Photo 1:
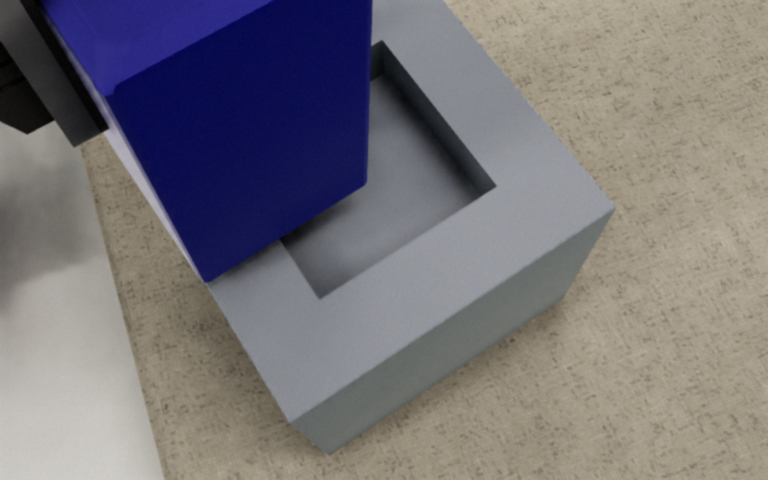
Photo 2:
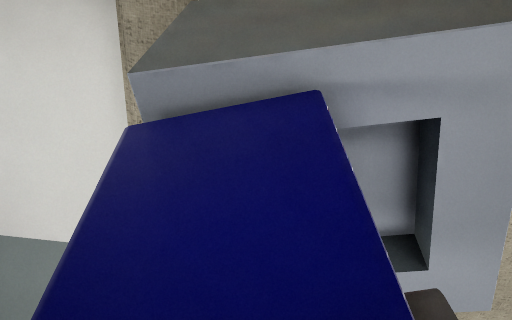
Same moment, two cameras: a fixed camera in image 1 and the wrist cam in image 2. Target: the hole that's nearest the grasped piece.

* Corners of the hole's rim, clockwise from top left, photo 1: (212, 138), (382, 39), (498, 186), (318, 301)
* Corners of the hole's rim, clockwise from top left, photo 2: (227, 140), (442, 116), (429, 270), (258, 281)
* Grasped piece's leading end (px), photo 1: (238, 162)
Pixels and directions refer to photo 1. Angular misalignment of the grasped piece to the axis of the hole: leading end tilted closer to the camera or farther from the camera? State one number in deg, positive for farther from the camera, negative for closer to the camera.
-0.3
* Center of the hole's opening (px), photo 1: (352, 162)
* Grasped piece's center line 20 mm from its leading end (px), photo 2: (241, 243)
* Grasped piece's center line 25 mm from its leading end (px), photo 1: (221, 105)
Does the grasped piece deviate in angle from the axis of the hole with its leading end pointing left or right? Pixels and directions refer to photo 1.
Left
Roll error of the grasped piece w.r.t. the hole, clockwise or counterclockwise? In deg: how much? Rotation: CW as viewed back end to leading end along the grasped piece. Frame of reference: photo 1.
2.2 degrees counterclockwise
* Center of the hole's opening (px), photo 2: (337, 211)
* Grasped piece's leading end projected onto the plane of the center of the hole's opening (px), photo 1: (241, 169)
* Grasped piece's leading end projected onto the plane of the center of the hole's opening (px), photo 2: (242, 177)
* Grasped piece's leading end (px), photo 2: (241, 186)
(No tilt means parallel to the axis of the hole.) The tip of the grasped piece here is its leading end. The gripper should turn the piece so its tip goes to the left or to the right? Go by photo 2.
So the tip goes to the right.
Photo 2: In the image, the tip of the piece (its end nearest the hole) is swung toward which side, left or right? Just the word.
left
